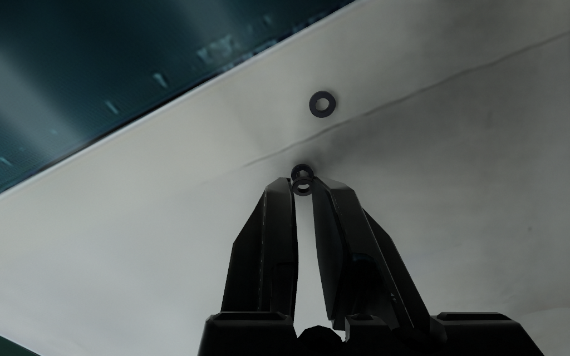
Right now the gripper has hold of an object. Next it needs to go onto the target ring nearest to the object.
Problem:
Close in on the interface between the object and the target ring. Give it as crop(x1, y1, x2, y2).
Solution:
crop(260, 120, 360, 220)
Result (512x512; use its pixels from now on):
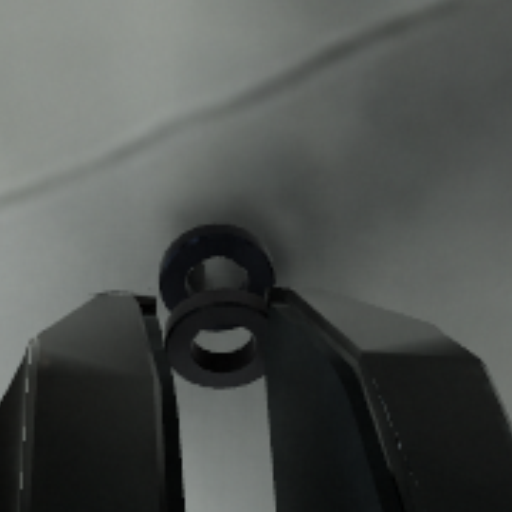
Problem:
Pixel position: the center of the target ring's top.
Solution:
(217, 285)
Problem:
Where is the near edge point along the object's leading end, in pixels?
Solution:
(217, 285)
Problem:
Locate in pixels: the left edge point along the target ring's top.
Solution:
(158, 291)
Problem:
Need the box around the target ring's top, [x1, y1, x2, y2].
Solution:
[159, 235, 275, 333]
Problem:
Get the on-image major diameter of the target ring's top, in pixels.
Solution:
117 px
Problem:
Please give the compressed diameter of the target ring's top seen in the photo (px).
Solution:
98 px
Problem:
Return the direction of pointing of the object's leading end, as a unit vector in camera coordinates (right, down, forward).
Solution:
[-0.01, -0.66, 0.75]
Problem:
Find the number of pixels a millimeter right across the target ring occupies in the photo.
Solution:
12.3
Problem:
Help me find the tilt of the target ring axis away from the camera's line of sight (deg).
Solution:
32°
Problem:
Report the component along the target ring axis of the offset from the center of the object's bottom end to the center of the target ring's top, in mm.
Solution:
3.5 mm
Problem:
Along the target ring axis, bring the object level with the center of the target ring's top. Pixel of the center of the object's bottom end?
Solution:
(219, 306)
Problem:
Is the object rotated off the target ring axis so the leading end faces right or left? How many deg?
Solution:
Right, 1°
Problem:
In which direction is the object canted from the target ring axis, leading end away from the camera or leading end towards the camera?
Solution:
Towards
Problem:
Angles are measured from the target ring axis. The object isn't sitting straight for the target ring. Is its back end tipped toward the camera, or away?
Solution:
Away
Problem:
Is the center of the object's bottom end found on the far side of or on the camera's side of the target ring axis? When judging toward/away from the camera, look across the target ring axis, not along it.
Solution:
Far side
